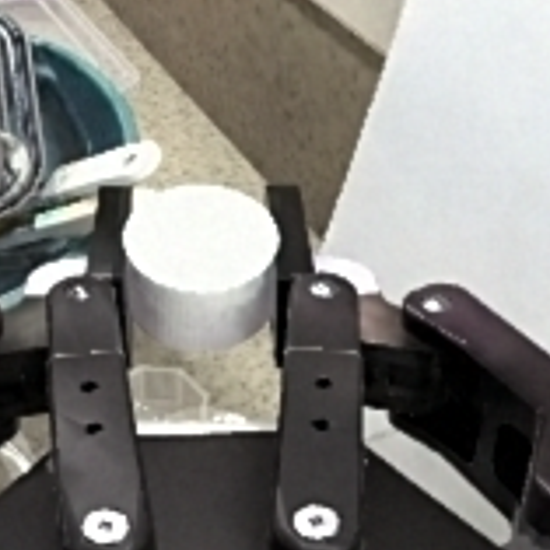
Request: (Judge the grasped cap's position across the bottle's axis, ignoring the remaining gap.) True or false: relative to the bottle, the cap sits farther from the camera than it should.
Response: True

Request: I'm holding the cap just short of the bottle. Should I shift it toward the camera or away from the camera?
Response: I should shift it toward the camera.

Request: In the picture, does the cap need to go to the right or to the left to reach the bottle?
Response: It needs to go to the left.

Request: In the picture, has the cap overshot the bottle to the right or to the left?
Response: It has overshot to the right.
